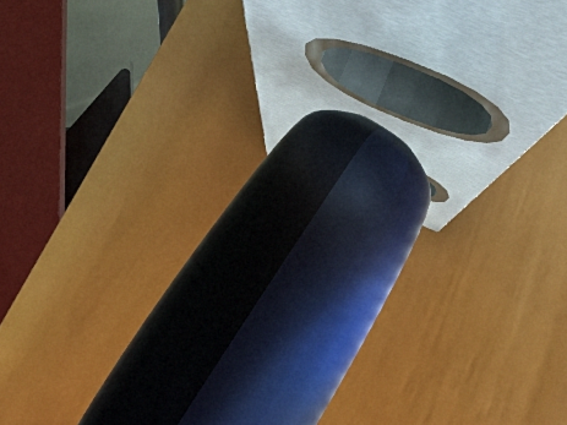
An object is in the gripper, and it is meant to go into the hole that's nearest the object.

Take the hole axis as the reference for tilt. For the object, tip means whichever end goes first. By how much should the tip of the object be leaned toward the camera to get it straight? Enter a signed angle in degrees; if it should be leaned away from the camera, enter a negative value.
-2°
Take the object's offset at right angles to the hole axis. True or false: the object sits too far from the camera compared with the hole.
False
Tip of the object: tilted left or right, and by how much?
Right by 10°
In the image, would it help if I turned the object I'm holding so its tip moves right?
No
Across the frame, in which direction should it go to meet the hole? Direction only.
right
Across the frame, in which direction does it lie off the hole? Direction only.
left
